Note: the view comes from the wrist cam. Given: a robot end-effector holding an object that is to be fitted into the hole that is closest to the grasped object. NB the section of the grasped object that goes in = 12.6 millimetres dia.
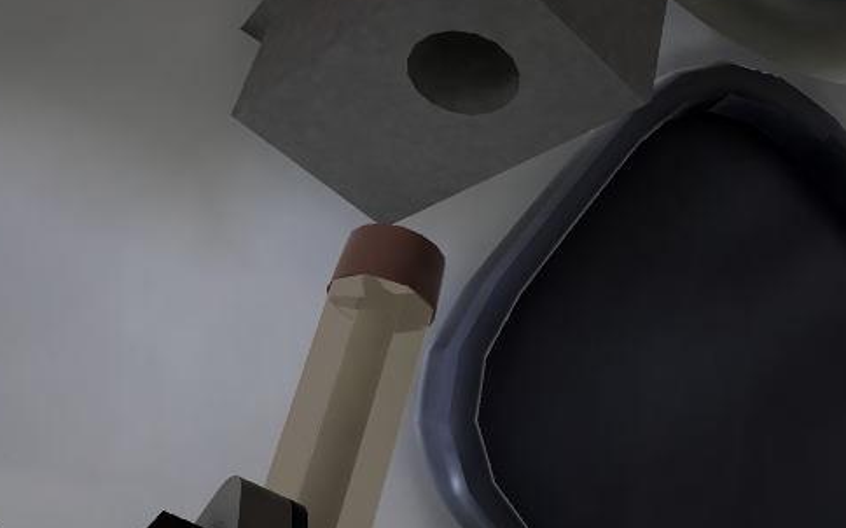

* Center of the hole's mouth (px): x=462, y=74
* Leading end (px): x=400, y=240
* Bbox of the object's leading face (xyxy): [357, 213, 442, 265]
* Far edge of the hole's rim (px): x=451, y=112
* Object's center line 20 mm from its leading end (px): x=354, y=389
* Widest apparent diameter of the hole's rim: 116 px
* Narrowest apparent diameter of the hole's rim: 82 px
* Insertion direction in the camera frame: [0.25, -0.84, 0.49]
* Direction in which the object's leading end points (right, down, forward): [0.26, -0.85, 0.46]
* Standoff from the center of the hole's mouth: 25 mm
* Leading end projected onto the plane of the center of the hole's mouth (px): x=445, y=85

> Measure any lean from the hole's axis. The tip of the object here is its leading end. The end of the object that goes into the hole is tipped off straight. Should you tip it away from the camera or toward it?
away

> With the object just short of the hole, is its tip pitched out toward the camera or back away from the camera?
Out toward the camera

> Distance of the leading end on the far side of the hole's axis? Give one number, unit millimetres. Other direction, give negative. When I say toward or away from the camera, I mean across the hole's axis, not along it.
3

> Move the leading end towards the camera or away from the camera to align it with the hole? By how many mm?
3 mm towards

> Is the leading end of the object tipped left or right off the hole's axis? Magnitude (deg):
1° right

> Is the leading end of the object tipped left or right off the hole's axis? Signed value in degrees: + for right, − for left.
1
